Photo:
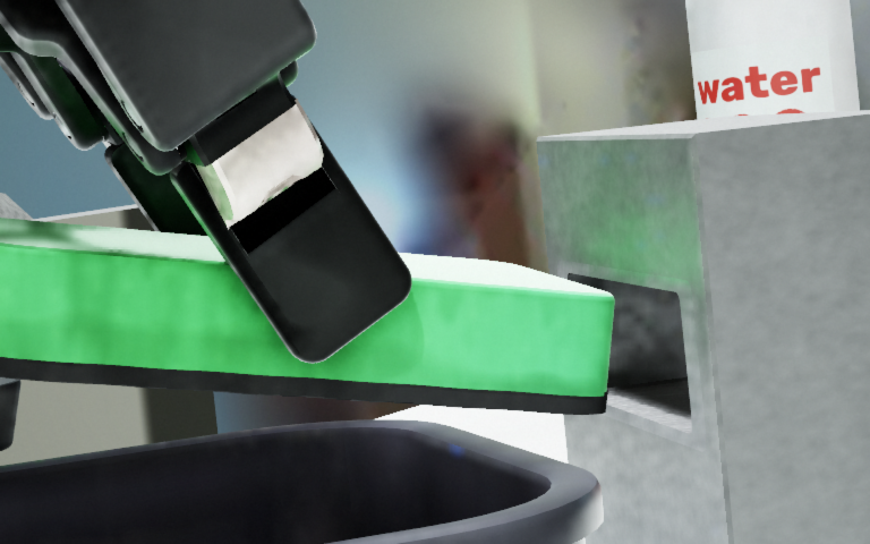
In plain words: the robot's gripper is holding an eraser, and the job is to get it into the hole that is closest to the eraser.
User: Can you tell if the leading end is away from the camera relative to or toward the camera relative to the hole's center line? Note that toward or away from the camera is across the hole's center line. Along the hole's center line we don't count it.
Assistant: away
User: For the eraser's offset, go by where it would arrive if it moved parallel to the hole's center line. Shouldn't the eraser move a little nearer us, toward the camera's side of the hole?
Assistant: Yes
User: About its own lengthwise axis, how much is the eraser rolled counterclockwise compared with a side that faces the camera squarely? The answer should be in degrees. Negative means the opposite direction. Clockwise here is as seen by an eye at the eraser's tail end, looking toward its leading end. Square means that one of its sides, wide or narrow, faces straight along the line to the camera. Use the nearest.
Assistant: -6
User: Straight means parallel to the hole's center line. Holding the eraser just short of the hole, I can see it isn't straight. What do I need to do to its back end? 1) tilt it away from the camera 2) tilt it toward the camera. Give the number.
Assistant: 1
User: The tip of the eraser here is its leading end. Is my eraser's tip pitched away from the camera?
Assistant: Yes.
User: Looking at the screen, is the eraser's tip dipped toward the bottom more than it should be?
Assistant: Yes
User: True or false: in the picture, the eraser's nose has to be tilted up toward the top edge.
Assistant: True
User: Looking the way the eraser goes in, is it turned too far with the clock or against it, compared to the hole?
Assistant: With it
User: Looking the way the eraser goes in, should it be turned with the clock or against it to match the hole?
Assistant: Against it
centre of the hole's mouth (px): (624, 347)
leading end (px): (563, 335)
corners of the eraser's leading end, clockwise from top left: (519, 264), (626, 295), (612, 414), (507, 369)
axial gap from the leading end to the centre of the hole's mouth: 8 mm
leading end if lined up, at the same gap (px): (582, 353)
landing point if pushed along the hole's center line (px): (604, 329)
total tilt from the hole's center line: 13 degrees
